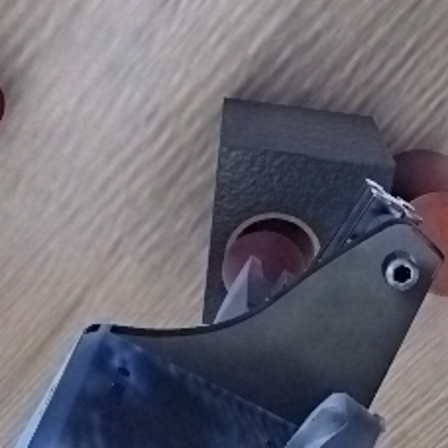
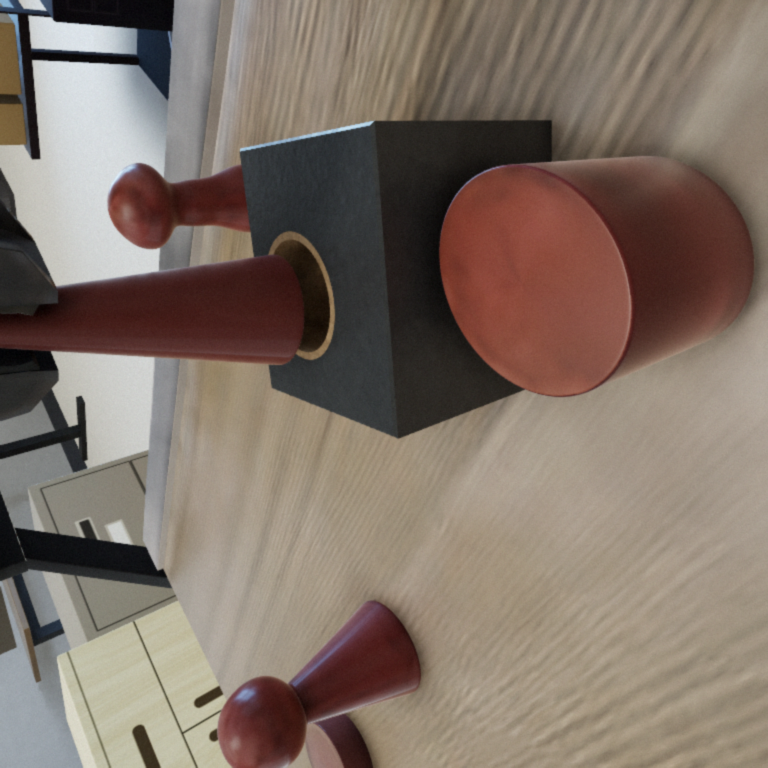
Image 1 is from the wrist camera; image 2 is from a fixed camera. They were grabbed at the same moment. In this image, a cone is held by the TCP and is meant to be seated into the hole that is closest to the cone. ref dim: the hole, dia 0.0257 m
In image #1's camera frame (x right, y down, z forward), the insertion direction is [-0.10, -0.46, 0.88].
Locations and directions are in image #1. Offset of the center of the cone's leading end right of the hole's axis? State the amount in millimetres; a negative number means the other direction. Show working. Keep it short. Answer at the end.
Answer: Leading end at (264,270), hole at (273,257)
Gap along the axis ≈ 4.4 mm
Pushed straight in, it lands at (263,263)
Its miss has a component of 9.9 px left
Scale that way ≈ 3.3 px/mm
Offset = 9.9 / 3.3 = 3.0 mm
=> -3.0
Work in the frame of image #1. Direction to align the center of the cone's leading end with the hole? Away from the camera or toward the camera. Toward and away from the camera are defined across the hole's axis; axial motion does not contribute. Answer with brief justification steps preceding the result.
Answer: Image #1: leading end at (264,270), hole at (273,257)
Image #2: leading end at (276,310), hole at (297,297)
Let g be the gap along the axis, d the offset away from image #1's camera, and s the offset to the right in image #1
s ≈ -3.0 mm
In image #1 it looks 3.7 mm out along the axis: 0.45 g + 0.89 d + 0.01 s = 3.7
In image #2 it looks 5.3 mm out along the axis: 0.87 g - 0.5 s = 5.3
Solving: g = 4.4 mm, d = 2.0 mm
=> Toward
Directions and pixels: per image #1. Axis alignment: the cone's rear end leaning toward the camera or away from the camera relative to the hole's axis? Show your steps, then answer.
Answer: Leading end at (264,270)
10 mm back along its center line: (264,281)
If it were straight, that would be at (264,286)
The difference has a component of 4.3 px toward the camera
At about 3.05 px/mm, that's 4.3 / 3.05 = 1.4 mm
Its rear end leans asin(1.4 / 10) = 8° that way, so its leading end points away from the camera
=> Toward
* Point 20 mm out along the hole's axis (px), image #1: (275,288)
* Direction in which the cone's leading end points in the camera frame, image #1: [-0.11, -0.33, 0.94]
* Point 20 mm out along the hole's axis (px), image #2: (215,312)
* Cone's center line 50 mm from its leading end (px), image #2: (27,320)
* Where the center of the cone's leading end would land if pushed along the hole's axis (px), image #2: (293,307)
